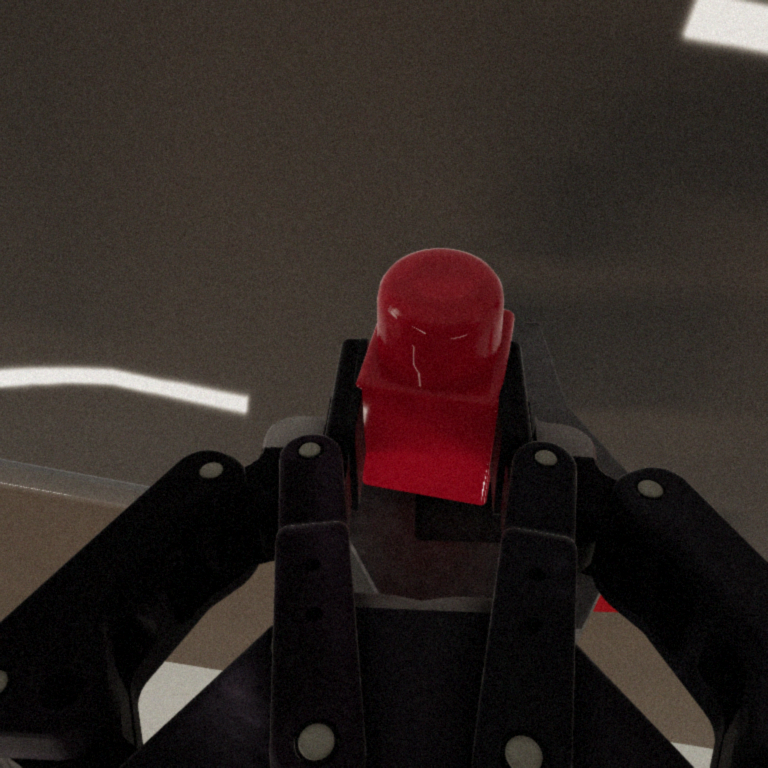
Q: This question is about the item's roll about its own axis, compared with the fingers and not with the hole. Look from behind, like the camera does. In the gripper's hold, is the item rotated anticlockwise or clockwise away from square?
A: It's rotated clockwise by 10 degrees.

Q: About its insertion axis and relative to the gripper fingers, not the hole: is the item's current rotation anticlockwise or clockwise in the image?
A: clockwise

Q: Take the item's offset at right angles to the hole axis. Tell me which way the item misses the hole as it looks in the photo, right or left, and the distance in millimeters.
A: Left, 13.1 millimeters

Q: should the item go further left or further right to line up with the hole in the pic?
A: further right

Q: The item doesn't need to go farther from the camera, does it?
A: No, it doesn't.

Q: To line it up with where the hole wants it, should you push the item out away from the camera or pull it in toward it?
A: Pull in

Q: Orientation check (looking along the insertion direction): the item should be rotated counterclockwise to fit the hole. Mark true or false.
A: True
